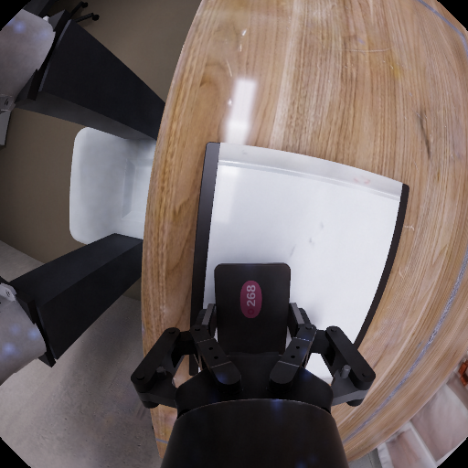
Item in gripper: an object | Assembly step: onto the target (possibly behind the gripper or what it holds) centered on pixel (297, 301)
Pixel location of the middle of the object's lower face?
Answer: [252, 313]
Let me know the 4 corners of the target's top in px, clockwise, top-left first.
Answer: [205, 140], [410, 185], [338, 382], [188, 375]
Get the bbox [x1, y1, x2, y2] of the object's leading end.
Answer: [214, 261, 289, 354]
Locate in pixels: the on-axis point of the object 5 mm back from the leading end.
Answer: [252, 315]
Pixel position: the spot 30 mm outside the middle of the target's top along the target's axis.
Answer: [304, 317]
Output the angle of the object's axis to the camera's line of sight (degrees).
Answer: 27°
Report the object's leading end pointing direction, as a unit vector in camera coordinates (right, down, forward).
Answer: [0.06, -0.10, 0.99]
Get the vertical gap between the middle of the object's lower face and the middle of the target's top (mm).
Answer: 20 mm
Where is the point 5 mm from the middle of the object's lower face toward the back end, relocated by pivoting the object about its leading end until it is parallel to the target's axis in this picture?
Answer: [252, 316]
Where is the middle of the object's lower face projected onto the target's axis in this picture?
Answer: [301, 311]
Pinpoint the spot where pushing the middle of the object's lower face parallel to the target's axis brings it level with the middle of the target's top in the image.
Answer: [251, 302]
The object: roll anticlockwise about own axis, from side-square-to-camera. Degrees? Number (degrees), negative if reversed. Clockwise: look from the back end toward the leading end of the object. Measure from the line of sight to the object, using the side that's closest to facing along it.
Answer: -3
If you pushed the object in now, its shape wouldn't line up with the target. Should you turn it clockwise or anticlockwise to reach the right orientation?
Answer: Turn it clockwise.
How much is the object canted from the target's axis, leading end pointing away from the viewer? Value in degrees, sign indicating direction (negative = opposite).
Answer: 7
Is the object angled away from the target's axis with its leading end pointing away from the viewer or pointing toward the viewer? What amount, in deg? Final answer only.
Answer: Away, 7°
